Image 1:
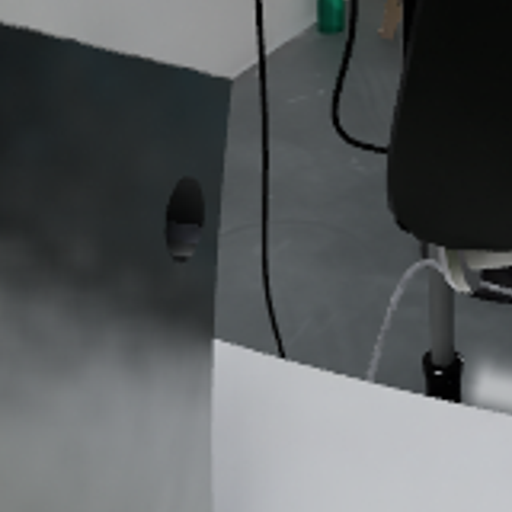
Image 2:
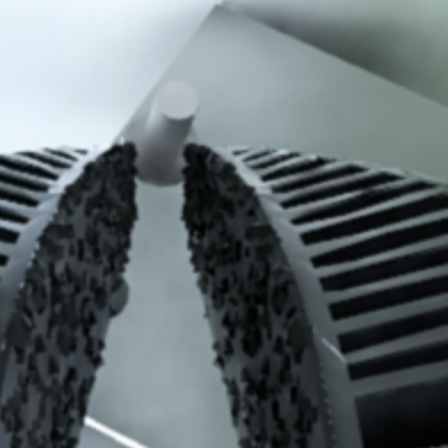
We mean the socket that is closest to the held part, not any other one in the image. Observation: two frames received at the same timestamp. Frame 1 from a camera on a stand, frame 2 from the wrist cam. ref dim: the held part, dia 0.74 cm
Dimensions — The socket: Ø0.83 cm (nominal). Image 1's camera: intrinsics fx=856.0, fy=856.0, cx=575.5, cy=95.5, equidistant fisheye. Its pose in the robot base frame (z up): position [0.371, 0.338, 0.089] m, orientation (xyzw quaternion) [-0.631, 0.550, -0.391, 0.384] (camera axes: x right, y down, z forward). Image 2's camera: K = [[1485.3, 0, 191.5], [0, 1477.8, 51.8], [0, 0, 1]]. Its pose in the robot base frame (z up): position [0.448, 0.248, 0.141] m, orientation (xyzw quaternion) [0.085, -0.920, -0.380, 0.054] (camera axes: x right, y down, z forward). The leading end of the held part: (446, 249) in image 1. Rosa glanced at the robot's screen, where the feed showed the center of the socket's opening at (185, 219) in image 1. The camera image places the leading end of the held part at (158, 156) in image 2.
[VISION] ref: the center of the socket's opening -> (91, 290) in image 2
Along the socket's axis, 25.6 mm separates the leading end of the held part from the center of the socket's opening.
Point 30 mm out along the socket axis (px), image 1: (504, 259)
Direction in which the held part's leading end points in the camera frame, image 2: [-0.17, 0.51, 0.85]
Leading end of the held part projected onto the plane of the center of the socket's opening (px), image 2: (123, 314)
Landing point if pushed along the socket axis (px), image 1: (164, 212)
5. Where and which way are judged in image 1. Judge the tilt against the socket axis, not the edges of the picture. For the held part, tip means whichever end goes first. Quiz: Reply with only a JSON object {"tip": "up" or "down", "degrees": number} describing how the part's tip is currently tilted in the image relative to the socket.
{"tip": "down", "degrees": 12}
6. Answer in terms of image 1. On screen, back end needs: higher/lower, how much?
Lower, 12°
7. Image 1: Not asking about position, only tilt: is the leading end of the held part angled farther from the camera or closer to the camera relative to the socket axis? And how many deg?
8 degrees farther
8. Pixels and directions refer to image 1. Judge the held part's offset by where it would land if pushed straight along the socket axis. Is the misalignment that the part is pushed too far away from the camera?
No
